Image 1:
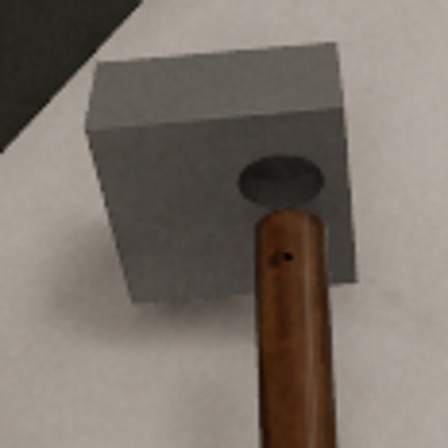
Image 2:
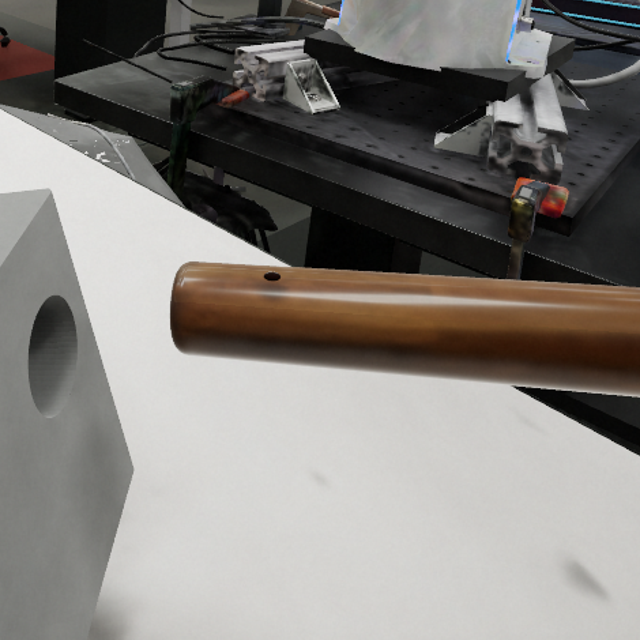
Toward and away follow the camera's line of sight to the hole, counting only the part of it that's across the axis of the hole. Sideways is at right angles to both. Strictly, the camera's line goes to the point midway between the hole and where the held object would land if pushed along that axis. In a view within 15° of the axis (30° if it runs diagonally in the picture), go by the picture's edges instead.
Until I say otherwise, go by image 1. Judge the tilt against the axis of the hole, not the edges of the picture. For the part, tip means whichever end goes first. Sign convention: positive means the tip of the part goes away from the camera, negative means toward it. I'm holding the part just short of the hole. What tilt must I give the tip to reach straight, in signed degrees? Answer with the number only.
7

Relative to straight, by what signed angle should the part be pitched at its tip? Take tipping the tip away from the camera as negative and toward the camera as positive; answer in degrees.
-7°

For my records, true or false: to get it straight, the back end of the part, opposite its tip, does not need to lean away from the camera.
True

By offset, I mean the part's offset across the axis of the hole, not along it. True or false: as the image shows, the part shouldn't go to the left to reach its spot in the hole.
False

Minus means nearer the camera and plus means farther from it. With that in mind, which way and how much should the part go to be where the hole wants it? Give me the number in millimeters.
+6.8 mm
